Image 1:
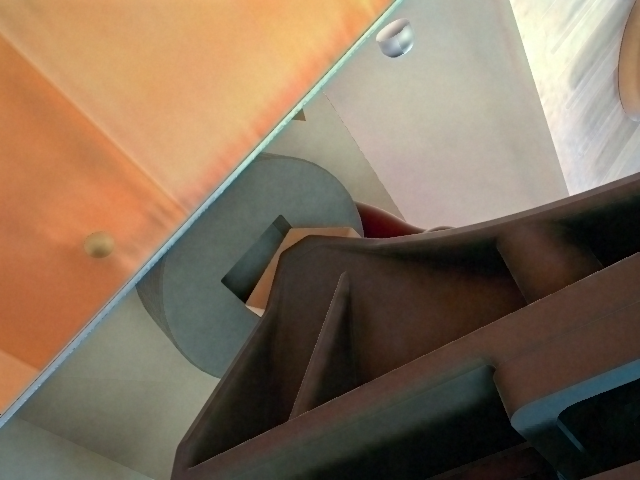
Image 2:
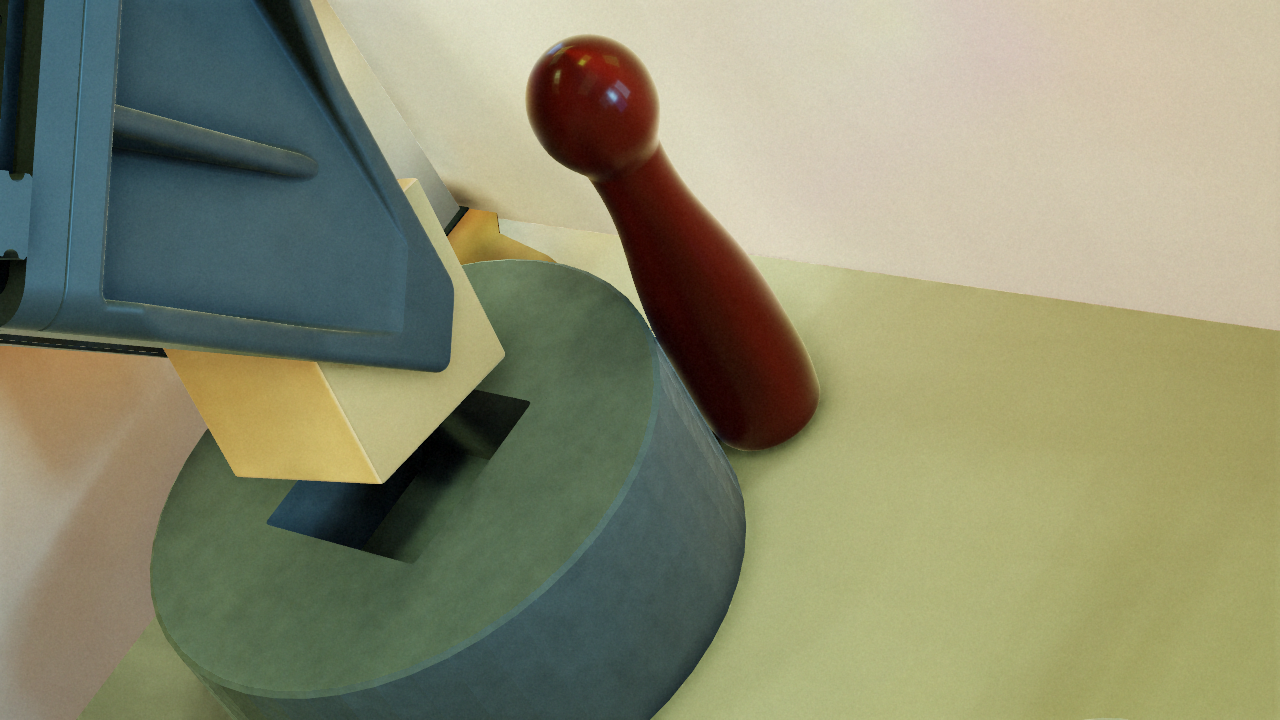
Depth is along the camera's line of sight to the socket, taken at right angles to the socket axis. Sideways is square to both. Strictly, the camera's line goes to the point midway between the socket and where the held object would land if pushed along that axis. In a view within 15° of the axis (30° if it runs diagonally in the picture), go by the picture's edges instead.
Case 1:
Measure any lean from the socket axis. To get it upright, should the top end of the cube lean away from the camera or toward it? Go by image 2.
toward
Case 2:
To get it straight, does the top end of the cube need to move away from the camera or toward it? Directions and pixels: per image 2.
Toward
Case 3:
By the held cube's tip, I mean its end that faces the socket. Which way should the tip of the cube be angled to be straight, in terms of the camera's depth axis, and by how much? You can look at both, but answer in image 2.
Away from the camera, 11.2°
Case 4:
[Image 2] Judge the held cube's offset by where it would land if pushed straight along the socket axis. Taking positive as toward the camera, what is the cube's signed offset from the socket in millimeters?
+3 mm
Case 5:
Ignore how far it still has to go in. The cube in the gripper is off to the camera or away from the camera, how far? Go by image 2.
To the camera, 3 mm.
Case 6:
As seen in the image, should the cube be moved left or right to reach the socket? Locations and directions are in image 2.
Left
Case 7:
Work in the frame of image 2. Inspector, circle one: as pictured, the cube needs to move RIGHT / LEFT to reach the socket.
Left
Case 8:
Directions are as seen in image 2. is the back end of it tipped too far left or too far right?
right
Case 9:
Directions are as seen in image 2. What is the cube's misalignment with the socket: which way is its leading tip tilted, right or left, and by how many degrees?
Left, 6.7 degrees
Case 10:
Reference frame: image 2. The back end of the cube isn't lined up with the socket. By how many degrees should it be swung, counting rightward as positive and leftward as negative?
-6.7°
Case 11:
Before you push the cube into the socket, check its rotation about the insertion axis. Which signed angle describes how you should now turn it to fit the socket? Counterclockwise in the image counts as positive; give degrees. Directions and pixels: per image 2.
-5.0°
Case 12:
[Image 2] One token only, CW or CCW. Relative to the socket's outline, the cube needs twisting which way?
CW
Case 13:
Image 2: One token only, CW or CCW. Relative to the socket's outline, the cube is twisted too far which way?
CCW
